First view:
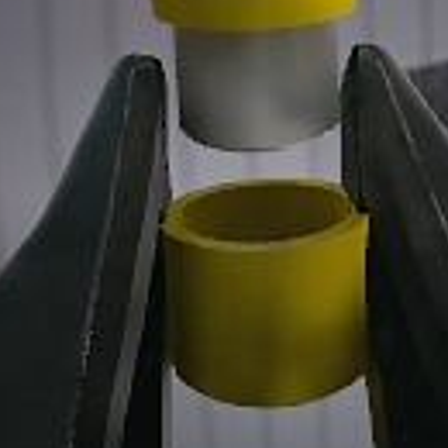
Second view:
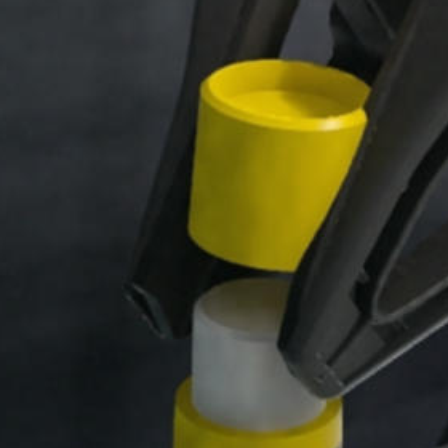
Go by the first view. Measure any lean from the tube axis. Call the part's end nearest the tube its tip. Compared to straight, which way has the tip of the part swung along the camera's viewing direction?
Away from the camera
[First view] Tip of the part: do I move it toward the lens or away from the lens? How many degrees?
Toward the lens, 4°
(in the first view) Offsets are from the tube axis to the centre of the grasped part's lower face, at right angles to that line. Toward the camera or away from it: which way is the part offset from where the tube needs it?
Toward
